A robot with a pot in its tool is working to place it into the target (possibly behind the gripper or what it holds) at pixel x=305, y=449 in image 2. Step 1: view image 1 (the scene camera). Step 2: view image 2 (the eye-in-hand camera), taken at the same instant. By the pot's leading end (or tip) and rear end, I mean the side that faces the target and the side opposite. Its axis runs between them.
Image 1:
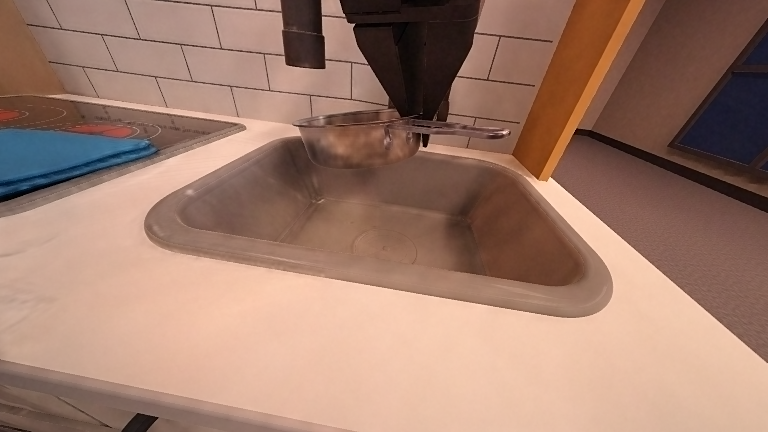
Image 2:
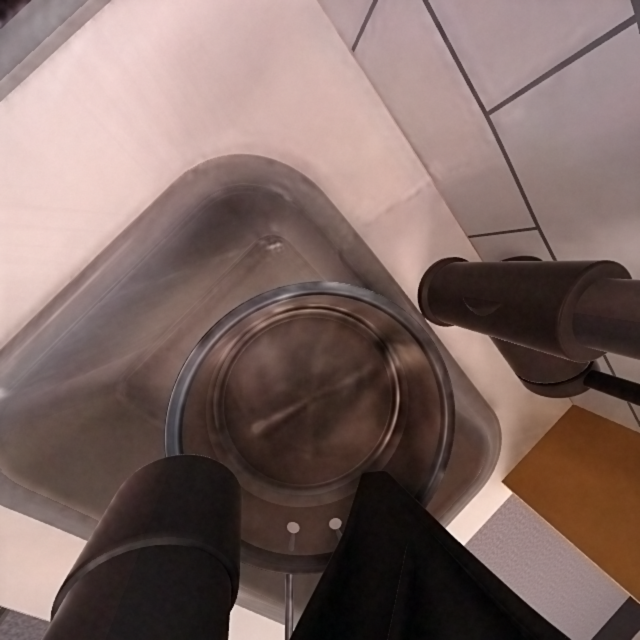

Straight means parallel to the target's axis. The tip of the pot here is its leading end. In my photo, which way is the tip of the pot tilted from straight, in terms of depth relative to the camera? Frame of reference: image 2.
Away from the camera
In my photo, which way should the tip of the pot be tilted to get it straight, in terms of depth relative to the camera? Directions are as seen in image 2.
Toward the camera
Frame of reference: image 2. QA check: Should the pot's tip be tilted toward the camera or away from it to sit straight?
The tip should be tilted 11° toward the camera.
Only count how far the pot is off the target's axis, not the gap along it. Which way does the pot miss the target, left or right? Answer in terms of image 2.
right
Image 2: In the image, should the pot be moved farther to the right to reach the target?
No
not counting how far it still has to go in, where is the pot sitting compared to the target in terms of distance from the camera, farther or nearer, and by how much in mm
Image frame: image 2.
nearer, 30.6 mm
